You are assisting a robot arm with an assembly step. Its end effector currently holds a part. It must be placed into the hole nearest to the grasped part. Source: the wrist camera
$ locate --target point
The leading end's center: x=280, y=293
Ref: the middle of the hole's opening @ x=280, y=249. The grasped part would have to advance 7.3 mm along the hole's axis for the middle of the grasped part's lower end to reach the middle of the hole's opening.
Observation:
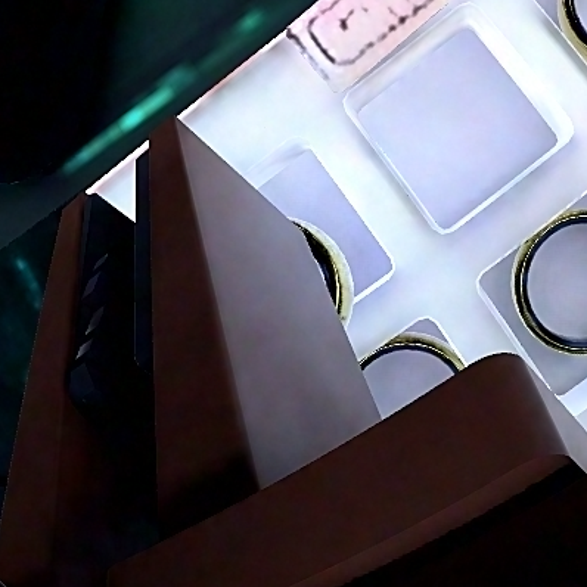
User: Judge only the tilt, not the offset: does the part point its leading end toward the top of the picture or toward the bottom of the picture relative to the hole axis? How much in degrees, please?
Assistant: 0°
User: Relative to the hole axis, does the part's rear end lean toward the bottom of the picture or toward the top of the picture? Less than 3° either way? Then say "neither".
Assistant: neither
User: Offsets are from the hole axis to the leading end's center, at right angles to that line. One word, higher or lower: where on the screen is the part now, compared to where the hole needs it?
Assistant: lower
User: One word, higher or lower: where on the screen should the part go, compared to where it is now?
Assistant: higher
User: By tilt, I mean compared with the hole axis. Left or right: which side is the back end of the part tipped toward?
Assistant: Left
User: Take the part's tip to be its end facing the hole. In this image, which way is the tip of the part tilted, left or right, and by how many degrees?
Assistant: Right, 7 degrees
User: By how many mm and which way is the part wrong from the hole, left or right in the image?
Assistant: 2 mm right
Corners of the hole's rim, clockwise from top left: x=171, y=230, x=299, y=131, x=398, y=269, x=261, y=365
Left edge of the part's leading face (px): x=210, y=291
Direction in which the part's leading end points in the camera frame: [0.46, 0.07, 0.89]
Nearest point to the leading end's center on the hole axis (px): x=270, y=250
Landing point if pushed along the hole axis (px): x=290, y=290
